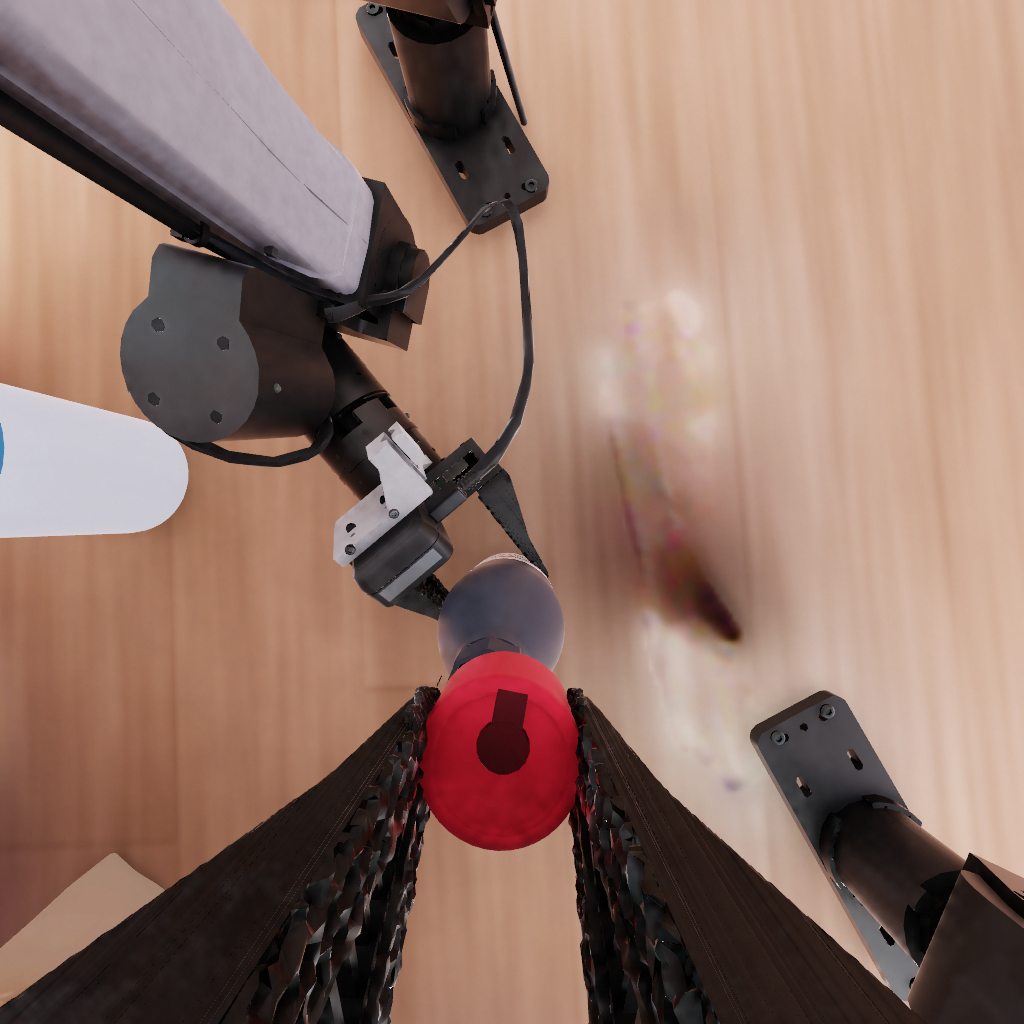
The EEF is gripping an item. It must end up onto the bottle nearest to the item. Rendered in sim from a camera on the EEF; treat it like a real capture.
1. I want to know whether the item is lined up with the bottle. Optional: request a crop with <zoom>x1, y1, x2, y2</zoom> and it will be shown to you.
<zoom>340, 560, 650, 870</zoom>
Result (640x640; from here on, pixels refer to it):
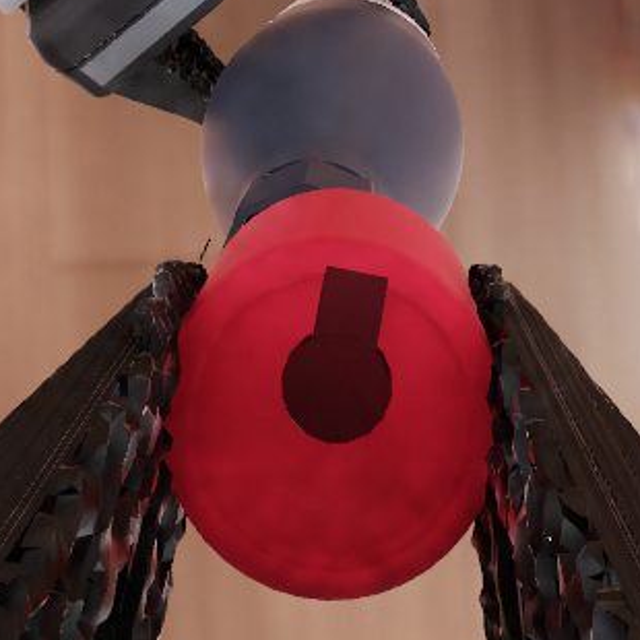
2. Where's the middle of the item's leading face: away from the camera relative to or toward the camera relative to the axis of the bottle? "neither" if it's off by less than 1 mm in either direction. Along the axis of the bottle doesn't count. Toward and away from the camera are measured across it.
toward
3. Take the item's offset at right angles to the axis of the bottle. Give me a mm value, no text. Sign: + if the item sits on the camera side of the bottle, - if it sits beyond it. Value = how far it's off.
4.8
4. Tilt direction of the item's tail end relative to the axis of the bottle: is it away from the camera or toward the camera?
toward
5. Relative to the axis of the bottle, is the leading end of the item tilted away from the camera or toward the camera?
away
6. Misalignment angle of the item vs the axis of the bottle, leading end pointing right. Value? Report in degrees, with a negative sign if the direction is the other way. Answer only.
0
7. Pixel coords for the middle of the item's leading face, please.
[338, 331]
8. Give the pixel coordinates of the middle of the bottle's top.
[304, 277]
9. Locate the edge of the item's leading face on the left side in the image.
[200, 306]
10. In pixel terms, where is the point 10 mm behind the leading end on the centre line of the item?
[334, 373]
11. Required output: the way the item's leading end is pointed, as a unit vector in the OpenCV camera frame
[0.02, 0.08, 1.00]
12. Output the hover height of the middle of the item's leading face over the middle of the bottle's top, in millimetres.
24.3
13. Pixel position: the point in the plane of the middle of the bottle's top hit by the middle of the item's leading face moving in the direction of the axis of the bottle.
[346, 250]
